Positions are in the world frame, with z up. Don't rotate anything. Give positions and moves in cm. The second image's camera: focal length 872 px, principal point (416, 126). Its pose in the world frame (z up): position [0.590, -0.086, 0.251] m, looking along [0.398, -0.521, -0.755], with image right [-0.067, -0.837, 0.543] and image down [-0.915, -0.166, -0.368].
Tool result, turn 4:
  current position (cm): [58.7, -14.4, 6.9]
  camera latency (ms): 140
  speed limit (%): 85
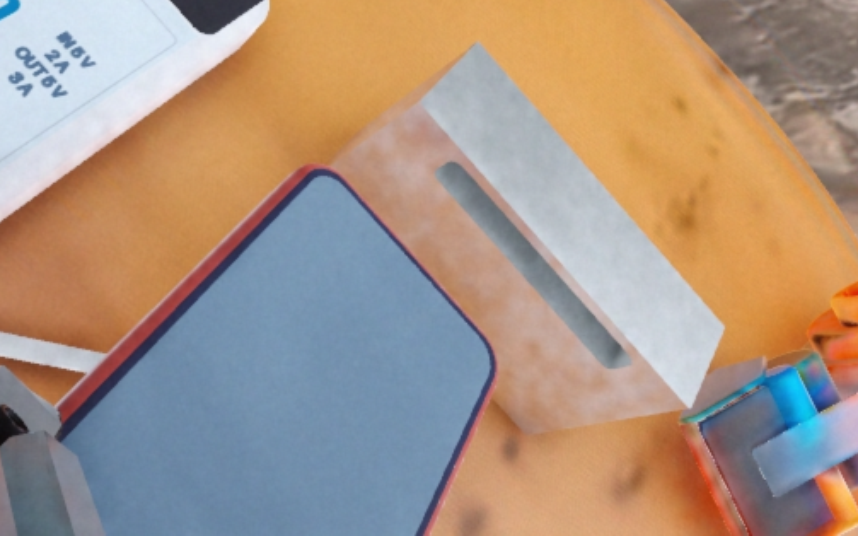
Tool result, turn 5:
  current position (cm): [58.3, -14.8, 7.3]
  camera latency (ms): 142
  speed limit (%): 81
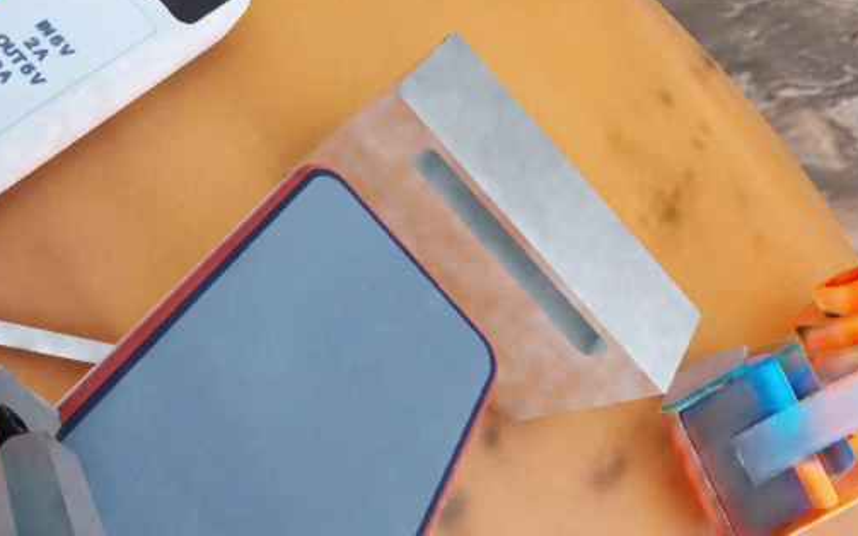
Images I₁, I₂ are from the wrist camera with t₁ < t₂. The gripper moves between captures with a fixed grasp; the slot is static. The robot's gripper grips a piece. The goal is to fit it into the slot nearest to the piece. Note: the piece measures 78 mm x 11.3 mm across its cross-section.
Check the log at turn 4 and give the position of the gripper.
[58.7, -14.4, 6.9]
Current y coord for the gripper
-14.8 cm
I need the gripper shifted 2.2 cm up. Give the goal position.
[58.3, -14.8, 9.5]
